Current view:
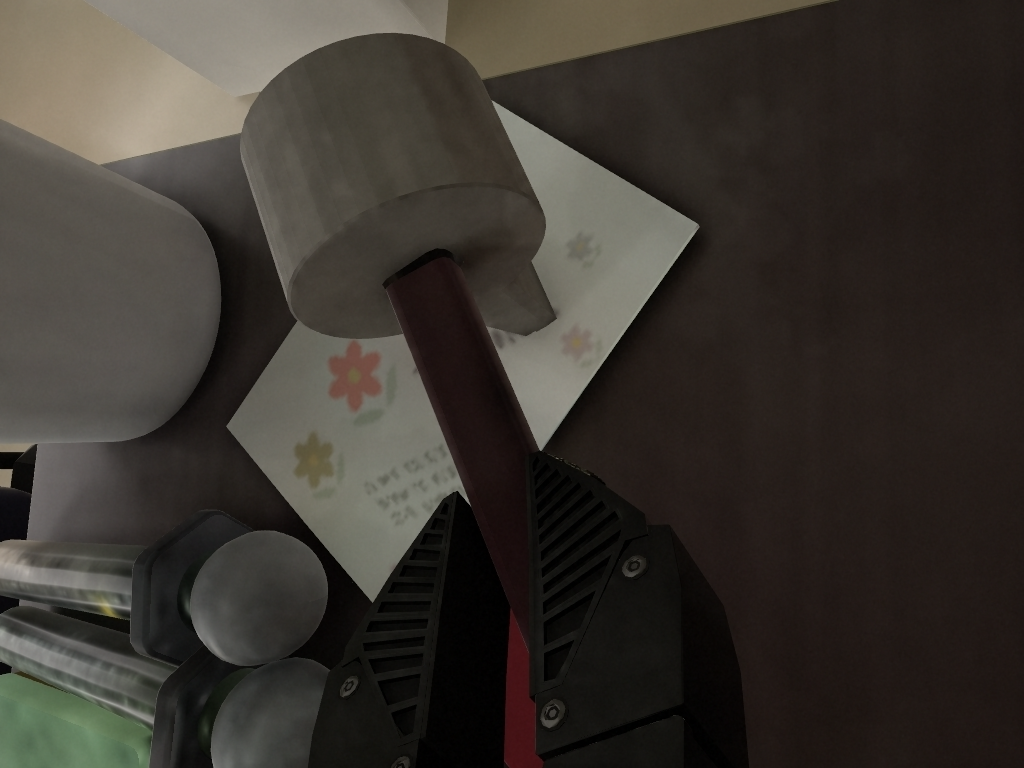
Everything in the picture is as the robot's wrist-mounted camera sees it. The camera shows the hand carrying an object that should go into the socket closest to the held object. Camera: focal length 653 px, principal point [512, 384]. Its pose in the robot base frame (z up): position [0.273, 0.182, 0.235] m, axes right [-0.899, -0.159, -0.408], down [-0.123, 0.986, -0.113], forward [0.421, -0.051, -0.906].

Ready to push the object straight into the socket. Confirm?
No. Turn the object 9° anticlockwise, as seen from its rear end. Then push it straight in.
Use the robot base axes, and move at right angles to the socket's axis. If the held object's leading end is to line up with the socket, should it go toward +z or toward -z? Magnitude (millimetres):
-z, 0.5 mm
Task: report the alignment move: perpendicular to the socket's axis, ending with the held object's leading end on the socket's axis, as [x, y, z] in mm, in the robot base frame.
[-0.3, -0.2, -0.5]
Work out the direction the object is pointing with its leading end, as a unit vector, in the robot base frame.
[0.56, -0.83, 0.03]
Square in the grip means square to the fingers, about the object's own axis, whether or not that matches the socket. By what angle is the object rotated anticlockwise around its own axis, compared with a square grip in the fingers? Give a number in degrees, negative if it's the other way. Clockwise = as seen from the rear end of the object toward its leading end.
-6
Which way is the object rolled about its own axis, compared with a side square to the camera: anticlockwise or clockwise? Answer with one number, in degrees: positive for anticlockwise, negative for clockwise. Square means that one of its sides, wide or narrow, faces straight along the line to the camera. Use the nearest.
15
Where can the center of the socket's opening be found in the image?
[423, 273]
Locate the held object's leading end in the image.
[424, 280]
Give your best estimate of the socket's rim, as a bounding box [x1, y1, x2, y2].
[382, 248, 463, 296]
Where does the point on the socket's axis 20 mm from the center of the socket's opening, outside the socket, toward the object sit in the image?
[447, 333]
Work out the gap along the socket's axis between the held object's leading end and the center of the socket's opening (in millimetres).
2.3 mm
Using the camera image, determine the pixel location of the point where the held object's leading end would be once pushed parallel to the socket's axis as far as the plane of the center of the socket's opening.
[421, 273]
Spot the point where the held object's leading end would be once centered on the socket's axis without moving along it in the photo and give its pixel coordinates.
[426, 280]
